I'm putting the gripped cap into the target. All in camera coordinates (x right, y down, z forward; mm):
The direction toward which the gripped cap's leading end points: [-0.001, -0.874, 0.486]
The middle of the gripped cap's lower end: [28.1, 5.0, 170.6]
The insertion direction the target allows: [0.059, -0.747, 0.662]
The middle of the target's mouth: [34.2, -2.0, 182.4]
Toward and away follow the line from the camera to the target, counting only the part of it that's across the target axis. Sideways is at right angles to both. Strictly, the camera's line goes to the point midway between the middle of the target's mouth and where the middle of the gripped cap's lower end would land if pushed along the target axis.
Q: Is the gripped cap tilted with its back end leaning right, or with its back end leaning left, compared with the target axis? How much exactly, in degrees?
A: right, 1.1 deg
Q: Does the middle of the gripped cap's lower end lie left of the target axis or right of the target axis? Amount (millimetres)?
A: left, 4.4 mm
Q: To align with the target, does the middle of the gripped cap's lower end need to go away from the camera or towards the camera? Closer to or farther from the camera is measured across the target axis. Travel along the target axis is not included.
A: away
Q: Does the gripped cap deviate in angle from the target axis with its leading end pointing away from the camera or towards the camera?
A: towards
